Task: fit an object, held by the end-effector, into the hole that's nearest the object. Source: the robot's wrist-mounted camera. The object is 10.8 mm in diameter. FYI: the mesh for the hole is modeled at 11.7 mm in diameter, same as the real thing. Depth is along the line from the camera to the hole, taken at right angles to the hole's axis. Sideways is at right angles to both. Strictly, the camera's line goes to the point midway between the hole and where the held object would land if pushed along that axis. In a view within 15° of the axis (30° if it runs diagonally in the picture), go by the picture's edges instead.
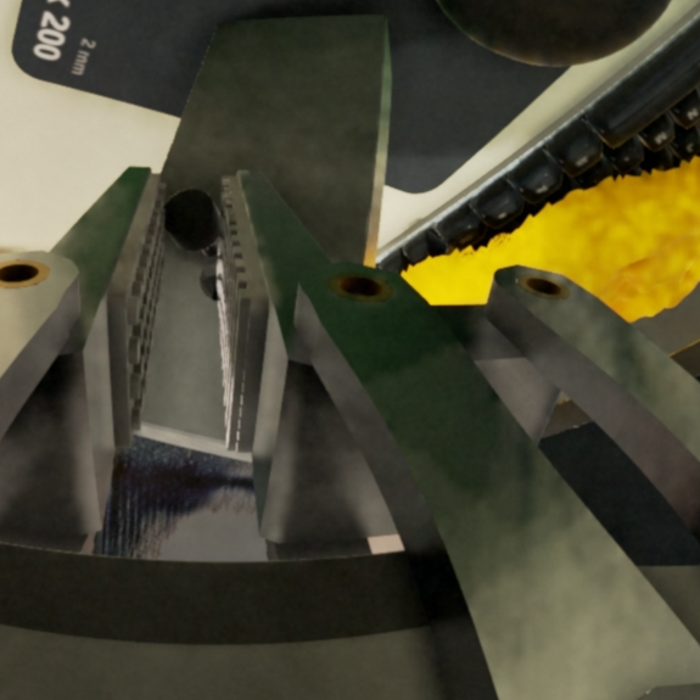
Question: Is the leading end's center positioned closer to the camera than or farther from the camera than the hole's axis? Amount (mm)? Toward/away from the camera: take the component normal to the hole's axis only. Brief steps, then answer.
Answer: Leading end at x=211, y=251, hole at x=225, y=276
Gap along the axis ≈ 4.1 mm
Pushed straight in, it lands at x=217, y=260
Its miss has a component of 18.5 px farther from the camera
Scale that way ≈ 3.83 px/mm
Offset = 18.5 / 3.83 = 4.8 mm
Final answer: 4.8 mm farther
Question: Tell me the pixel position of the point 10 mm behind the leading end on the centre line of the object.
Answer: x=196, y=226
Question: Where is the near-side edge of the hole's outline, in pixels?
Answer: x=237, y=297
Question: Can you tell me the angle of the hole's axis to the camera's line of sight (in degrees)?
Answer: 32
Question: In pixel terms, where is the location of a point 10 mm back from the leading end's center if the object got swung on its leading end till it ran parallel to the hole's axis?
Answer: x=197, y=227
